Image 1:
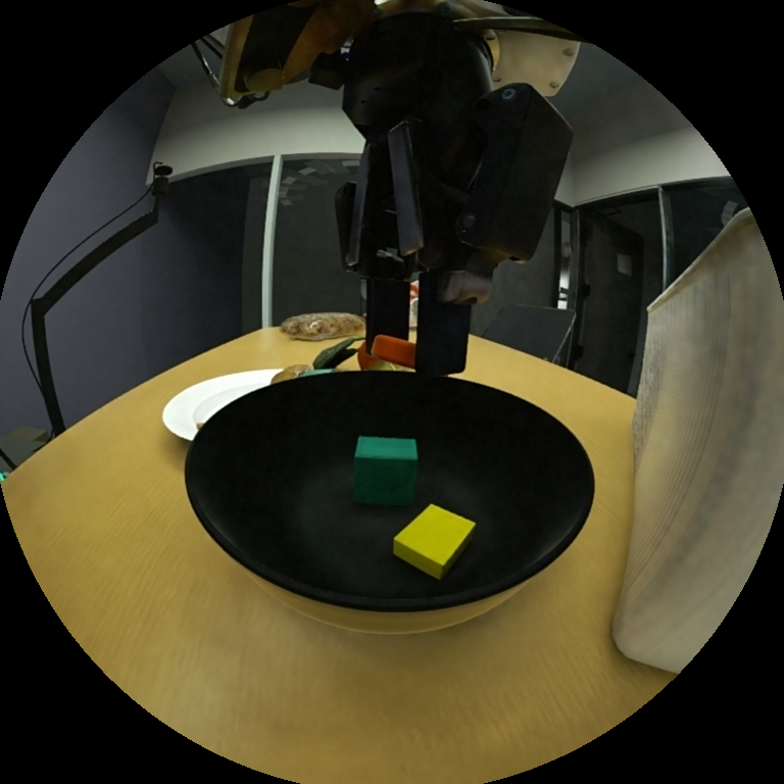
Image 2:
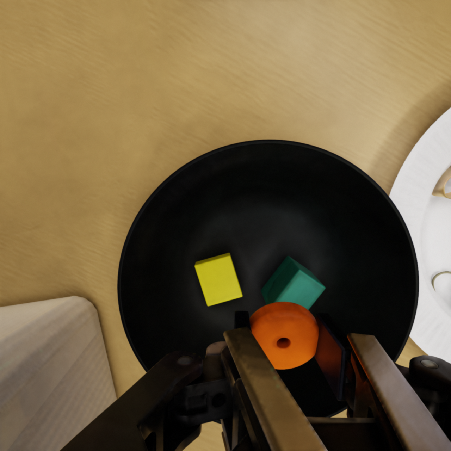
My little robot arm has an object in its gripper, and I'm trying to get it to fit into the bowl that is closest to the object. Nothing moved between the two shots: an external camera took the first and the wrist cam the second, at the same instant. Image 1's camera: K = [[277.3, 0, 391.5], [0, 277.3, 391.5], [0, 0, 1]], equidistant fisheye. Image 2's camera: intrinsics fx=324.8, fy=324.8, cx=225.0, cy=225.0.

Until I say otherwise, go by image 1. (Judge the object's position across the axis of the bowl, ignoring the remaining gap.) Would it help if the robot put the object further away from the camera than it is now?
No
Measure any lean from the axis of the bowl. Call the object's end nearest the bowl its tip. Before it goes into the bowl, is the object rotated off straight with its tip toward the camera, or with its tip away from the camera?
It's rotated with its tip toward the camera.
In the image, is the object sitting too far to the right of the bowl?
Yes
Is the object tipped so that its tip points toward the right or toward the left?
Its tip points toward the left.
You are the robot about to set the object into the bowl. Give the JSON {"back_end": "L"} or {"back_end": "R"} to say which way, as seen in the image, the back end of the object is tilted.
{"back_end": "R"}
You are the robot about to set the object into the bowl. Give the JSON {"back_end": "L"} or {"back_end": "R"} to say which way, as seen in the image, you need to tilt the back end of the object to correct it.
{"back_end": "L"}
